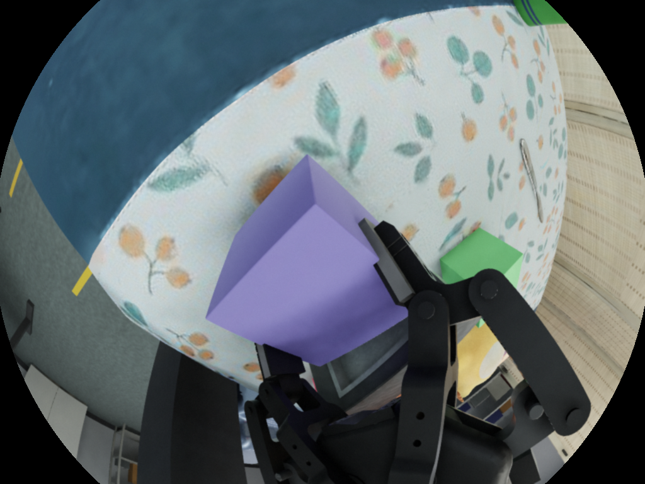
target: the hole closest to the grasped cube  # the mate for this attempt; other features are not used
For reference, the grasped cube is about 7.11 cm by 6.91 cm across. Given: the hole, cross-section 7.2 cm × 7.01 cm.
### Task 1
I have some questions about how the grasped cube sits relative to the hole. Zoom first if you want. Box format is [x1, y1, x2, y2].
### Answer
[200, 130, 520, 450]
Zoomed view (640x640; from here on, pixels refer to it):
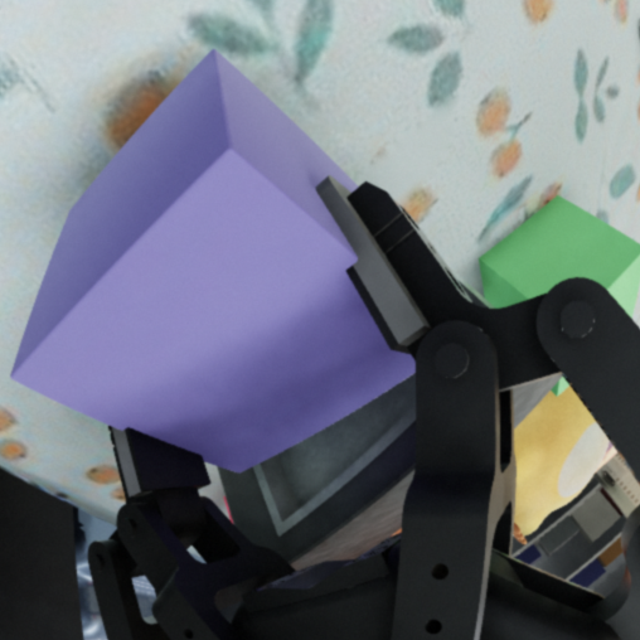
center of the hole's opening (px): (315,370)
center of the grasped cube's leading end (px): (310,326)
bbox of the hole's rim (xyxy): [227, 232, 456, 522]
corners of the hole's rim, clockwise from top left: (339,232), (456,360), (282,522), (227,371)
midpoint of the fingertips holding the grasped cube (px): (224,297)
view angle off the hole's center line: 47 deg
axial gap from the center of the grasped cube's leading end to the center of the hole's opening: 10.6 mm
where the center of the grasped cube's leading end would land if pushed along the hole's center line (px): (333,336)
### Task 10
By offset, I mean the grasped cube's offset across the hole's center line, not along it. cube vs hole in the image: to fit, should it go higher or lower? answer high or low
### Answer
low
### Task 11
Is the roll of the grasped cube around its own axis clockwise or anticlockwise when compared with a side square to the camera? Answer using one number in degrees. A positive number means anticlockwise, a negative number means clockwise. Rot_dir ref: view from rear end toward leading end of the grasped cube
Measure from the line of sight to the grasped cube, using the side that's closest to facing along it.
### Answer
-29
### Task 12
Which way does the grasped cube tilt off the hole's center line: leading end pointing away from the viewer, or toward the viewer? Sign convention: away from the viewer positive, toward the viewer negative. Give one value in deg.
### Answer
1
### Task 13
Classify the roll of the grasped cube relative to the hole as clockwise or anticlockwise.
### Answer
clockwise
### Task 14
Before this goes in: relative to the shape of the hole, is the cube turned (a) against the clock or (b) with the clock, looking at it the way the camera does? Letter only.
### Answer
b
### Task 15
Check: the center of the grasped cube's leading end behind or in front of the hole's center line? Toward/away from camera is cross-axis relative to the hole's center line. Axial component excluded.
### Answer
in front
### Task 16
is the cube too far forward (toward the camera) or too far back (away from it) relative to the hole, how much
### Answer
too far forward, 1.9 mm
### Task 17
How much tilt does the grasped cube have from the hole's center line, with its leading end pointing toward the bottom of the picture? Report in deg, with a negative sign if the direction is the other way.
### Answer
8
